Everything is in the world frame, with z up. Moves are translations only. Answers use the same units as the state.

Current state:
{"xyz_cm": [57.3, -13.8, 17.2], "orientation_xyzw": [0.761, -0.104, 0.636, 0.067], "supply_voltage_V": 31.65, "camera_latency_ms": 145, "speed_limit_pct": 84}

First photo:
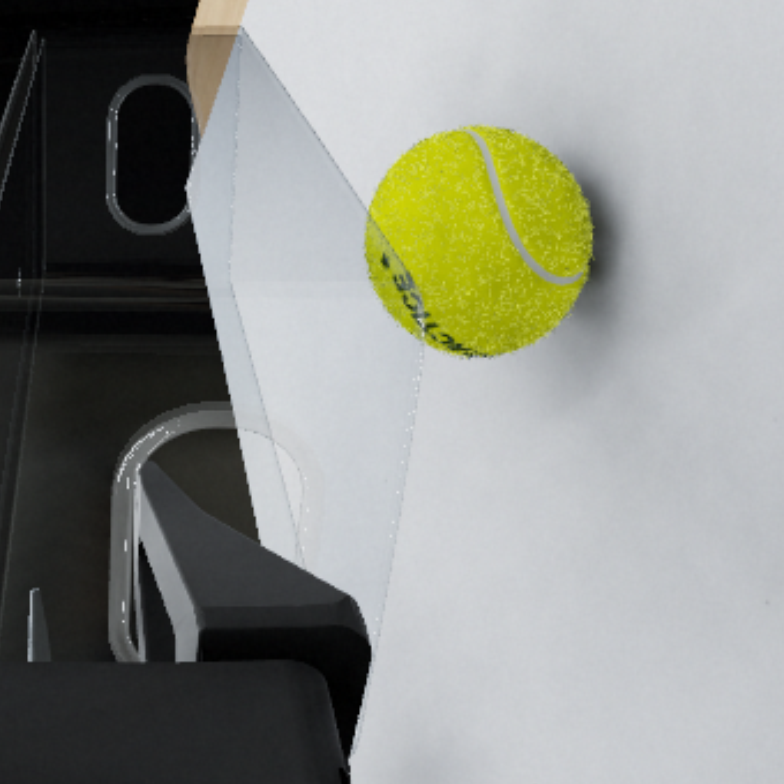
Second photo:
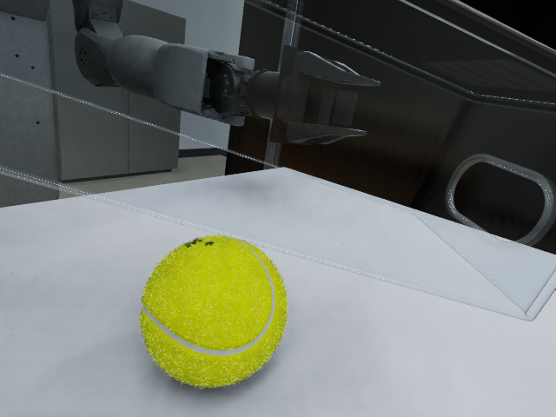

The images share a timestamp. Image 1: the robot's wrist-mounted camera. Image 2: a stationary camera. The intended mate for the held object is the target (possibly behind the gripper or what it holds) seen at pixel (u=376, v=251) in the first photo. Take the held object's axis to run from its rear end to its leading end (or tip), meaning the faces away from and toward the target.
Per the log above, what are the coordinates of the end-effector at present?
[57.3, -13.8, 17.2]
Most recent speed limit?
84%
